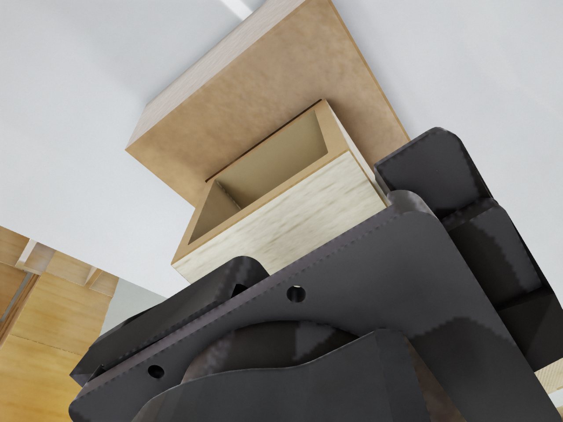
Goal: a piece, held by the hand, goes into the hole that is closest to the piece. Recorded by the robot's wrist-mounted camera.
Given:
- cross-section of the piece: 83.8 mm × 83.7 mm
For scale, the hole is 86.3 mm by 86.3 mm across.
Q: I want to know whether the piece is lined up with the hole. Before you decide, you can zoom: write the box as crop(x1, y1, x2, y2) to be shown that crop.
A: crop(160, 0, 460, 300)
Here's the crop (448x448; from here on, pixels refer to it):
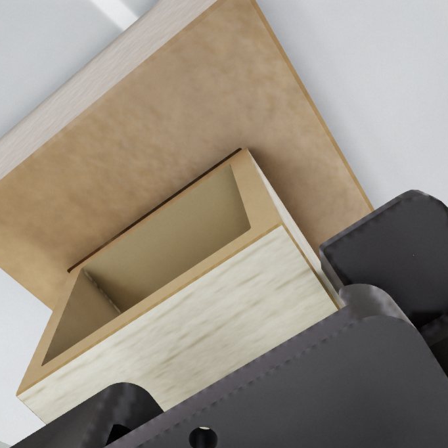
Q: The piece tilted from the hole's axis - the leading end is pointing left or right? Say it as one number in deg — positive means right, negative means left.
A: +2
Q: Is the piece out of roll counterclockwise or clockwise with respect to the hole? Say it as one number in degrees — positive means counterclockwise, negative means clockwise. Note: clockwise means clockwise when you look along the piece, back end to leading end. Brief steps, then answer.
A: Across its leading end, its midline runs from (134, 343) to (303, 235)
Matched to the hole, that would run from (135, 344) to (302, 234)
So it's rolled about 1° clockwise
Final answer: -1
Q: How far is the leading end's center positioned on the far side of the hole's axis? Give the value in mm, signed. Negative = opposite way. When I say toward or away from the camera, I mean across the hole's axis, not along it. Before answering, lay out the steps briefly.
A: Leading end at (214, 292), hole at (209, 281)
Gap along the axis ≈ 13.0 mm
Pushed straight in, it lands at (210, 273)
Its miss has a component of 7.3 px toward the camera
Scale that way ≈ 1.86 px/mm
Offset = 7.3 / 1.86 = 3.9 mm
Final answer: -3.9
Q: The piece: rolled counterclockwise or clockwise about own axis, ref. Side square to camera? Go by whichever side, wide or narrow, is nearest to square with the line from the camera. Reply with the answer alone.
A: Counterclockwise
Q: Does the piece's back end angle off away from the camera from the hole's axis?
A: No
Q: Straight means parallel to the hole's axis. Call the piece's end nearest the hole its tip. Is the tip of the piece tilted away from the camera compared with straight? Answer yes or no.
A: yes
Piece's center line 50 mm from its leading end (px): (222, 358)
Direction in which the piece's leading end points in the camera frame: [0.00, -0.47, 0.88]
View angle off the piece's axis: 26°
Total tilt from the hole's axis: 13°
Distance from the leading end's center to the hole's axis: 4.1 mm
